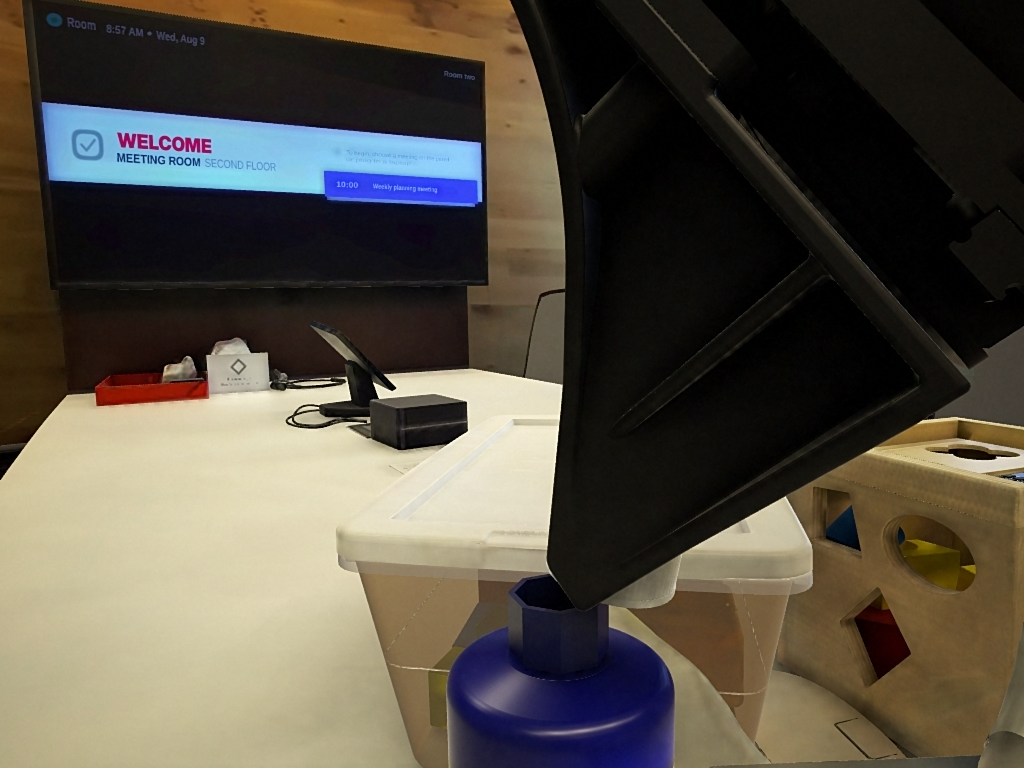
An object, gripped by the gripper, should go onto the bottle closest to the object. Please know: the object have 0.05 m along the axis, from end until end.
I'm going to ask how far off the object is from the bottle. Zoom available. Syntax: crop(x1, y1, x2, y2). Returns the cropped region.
crop(480, 410, 810, 740)
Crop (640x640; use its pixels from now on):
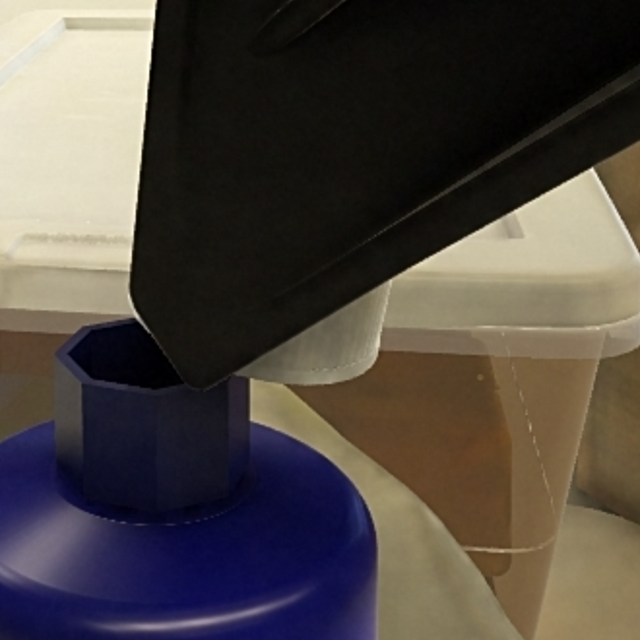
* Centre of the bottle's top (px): (151, 352)
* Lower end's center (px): (251, 320)
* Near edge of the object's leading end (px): (255, 380)
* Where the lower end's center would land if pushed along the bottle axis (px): (251, 363)
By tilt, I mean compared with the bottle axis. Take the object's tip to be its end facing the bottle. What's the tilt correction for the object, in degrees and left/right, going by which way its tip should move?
11° right
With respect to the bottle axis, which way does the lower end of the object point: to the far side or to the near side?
Far side
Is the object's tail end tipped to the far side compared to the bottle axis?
No
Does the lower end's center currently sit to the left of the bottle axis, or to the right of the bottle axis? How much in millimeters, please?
Right, 11.3 mm
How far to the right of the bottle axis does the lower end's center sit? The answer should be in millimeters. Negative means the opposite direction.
11.3
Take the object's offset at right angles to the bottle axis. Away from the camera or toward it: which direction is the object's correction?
Away from the camera.
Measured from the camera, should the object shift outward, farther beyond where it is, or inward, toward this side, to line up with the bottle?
Outward
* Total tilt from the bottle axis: 11°
